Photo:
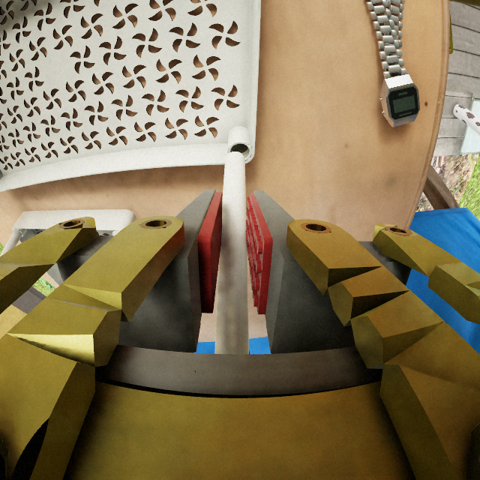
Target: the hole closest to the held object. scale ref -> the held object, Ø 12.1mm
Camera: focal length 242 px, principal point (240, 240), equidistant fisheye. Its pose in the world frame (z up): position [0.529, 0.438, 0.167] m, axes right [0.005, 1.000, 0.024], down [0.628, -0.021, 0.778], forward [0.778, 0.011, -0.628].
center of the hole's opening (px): (239, 152)
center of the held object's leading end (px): (235, 159)
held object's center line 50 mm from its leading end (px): (233, 219)
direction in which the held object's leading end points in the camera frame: [0.00, -0.81, 0.59]
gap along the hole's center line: 9 mm
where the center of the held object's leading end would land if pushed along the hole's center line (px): (235, 152)

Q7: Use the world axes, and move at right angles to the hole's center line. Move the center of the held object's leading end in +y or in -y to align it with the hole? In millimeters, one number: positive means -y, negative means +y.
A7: -3

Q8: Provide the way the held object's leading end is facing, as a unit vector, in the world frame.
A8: [-0.05, 0.02, -1.00]

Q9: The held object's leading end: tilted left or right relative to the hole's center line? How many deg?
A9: right, 1°

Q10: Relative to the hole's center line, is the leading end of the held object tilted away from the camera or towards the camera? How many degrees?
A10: towards, 3°

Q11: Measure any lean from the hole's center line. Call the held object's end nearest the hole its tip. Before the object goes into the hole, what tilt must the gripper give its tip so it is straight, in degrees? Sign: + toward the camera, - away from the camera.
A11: -3°

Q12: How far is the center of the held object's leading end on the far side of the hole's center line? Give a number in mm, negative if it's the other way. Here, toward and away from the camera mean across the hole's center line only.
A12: 0

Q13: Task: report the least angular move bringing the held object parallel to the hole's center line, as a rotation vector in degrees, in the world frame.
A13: [-1, -3, 0]

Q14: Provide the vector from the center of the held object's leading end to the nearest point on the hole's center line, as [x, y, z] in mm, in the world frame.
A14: [-0.2, 3.2, 0.0]
